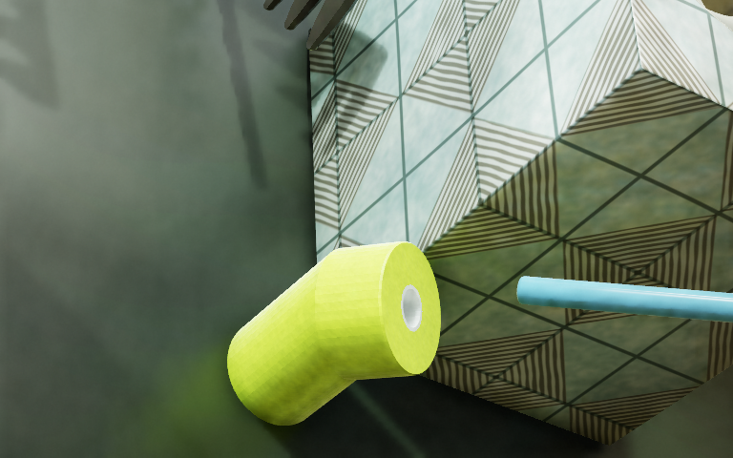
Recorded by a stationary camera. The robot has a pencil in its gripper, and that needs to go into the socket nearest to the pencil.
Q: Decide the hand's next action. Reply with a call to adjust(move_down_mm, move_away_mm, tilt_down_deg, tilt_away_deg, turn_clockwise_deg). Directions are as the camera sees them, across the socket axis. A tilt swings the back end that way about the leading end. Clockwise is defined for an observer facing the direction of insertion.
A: adjust(2.0, -2.1, -10, -9, 0)
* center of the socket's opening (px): [411, 308]
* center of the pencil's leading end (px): [519, 289]
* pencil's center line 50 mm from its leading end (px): [728, 307]
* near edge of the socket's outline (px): [403, 308]
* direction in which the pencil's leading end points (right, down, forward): [-0.94, -0.07, 0.32]
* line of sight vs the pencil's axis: 76°
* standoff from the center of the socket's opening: 28 mm
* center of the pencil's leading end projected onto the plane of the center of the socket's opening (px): [414, 299]
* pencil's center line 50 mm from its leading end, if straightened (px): [720, 270]
